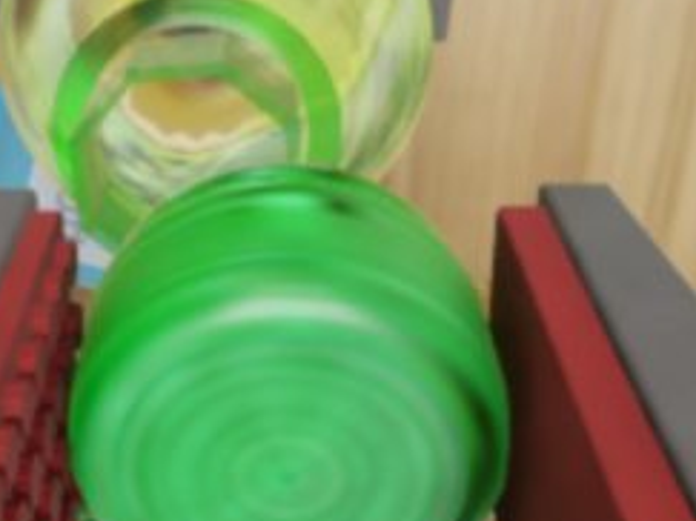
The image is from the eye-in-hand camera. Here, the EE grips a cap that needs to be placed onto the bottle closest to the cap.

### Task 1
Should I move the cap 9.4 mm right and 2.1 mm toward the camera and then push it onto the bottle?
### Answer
No. That move goes the wrong way. Tilt the cap's tail end 10 deg toward the camera, pivoting on its leading end. Move the cap 9.4 mm left and 2.1 mm toward the camera. Then guide it straight on.

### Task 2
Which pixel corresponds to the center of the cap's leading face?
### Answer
(283, 315)

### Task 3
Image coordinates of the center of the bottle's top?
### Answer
(187, 177)

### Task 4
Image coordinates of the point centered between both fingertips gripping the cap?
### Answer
(285, 351)

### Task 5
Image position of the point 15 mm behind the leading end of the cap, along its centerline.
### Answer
(286, 454)

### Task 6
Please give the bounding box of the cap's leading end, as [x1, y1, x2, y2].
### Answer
[106, 159, 465, 451]

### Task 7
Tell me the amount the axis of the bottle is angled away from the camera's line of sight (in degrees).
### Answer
20 deg

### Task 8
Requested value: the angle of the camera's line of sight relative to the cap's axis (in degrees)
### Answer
37 deg

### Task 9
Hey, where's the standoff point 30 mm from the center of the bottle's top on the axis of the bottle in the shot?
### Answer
(159, 315)

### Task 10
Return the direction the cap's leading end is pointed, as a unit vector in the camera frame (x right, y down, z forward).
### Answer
[0.06, -0.45, 0.89]

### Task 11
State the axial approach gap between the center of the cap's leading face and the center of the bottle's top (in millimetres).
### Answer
24.1 mm

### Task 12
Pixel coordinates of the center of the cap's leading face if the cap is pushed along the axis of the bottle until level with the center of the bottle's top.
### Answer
(279, 204)
